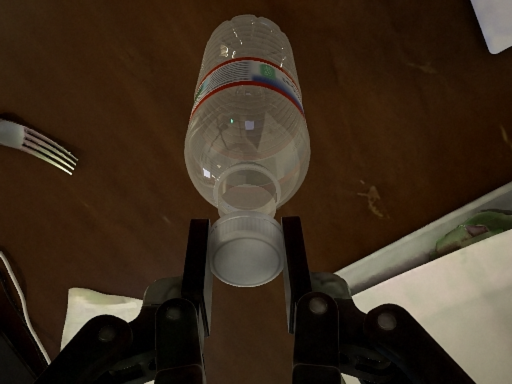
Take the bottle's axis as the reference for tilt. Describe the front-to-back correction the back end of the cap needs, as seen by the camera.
Leaning toward the camera

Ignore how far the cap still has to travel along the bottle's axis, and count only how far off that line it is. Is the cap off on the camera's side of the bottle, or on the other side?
the camera's side

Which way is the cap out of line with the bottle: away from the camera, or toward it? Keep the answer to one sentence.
It is out of line toward the camera.
